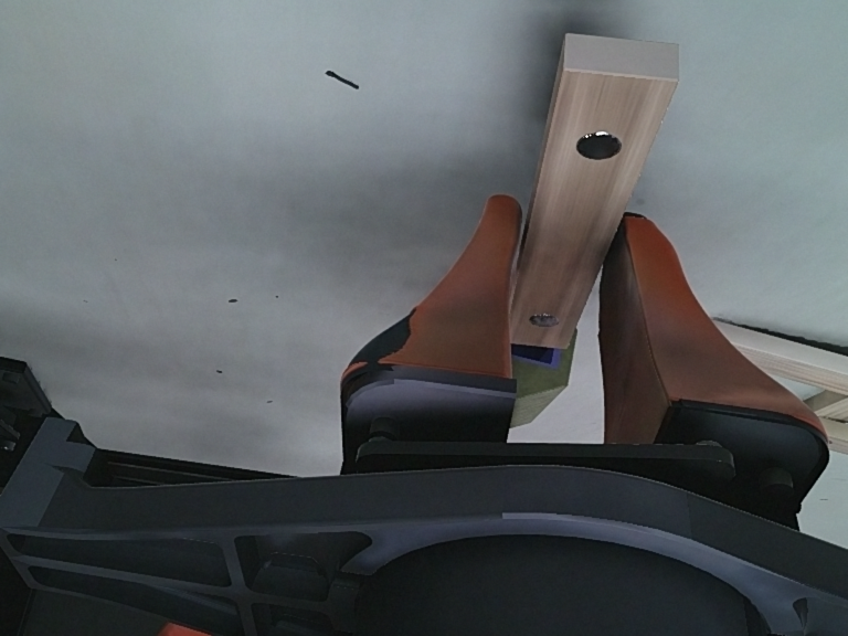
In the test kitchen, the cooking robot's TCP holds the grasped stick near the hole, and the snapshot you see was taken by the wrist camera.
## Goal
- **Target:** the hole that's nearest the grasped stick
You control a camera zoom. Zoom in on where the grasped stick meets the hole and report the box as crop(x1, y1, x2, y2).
crop(420, 210, 630, 420)
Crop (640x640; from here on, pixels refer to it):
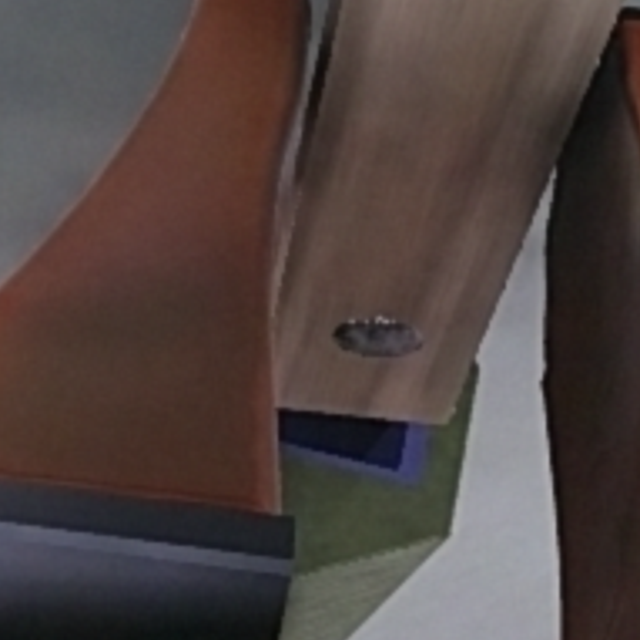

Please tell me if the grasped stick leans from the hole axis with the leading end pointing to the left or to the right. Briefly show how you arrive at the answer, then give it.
Leading end at (352, 380)
50 mm back along its center line: (434, 111)
If it were straight, that would be at (513, 151)
The difference has a component of 74.4 px to the left
At about 13.5 px/mm, that's 74.4 / 13.5 = 5.5 mm
Its rear end leans asin(5.5 / 50) = 6° that way, so its leading end points to the right
So: right

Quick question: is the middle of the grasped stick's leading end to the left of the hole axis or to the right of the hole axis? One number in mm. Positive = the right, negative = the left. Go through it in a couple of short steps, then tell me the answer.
Leading end at (352, 380), hole at (315, 409)
Gap along the axis ≈ 20.4 mm
Pushed straight in, it lands at (304, 448)
Its miss has a component of 12.8 px to the left
Scale that way ≈ 9.91 px/mm
Offset = 12.8 / 9.91 = 1.3 mm
So: -1.3

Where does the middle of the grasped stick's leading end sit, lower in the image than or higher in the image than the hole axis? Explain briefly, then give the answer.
Leading end at (352, 380), hole at (315, 409)
Gap along the axis ≈ 20.4 mm
Pushed straight in, it lands at (304, 448)
Its miss has a component of 39.2 px toward the bottom of the picture
Scale that way ≈ 9.64 px/mm
Offset = 39.2 / 9.64 = 4.1 mm
So: lower

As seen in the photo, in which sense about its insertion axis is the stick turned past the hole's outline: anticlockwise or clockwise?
anticlockwise

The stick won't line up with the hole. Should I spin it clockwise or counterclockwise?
Spin it 6° clockwise.

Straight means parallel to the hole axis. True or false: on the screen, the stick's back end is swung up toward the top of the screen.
True

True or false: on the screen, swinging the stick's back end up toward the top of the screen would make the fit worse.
True

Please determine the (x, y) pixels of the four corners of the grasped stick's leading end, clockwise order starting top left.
(259, 332), (451, 353), (447, 428), (252, 406)

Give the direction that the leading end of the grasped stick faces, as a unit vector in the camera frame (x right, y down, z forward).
[0.01, 0.41, 0.91]

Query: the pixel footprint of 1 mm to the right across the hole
9.9

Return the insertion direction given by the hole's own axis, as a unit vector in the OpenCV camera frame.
[-0.10, 0.35, 0.93]

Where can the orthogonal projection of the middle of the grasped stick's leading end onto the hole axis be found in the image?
(364, 338)
